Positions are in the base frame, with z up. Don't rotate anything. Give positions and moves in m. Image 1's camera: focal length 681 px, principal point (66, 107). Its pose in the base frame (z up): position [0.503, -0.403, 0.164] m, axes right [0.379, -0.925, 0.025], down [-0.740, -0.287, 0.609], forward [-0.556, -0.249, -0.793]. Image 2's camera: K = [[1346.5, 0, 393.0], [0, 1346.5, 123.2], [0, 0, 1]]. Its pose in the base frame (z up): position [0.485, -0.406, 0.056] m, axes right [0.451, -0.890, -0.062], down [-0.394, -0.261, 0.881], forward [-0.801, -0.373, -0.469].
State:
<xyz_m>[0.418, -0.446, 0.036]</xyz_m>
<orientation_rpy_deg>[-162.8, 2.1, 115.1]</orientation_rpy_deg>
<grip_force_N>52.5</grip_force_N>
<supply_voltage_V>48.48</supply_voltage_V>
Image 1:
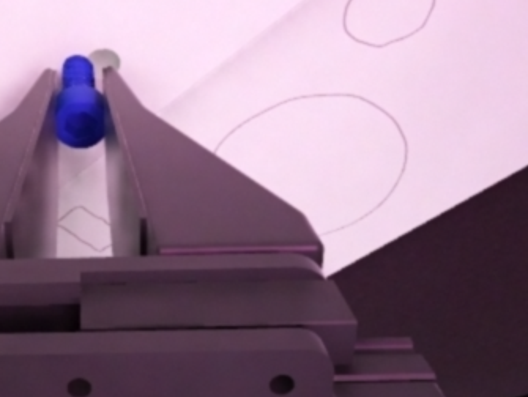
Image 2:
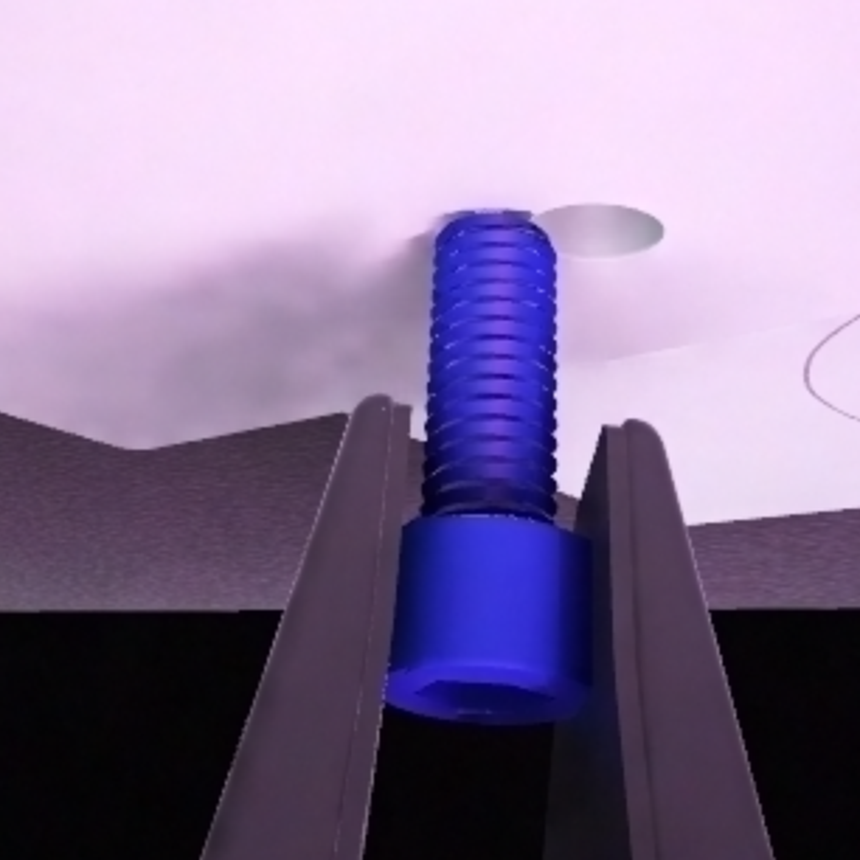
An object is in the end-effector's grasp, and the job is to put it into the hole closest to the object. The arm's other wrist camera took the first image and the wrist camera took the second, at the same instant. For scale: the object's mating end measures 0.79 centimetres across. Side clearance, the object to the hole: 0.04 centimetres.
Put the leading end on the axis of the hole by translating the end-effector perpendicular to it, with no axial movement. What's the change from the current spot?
[0.003, -0.006, 0.000]
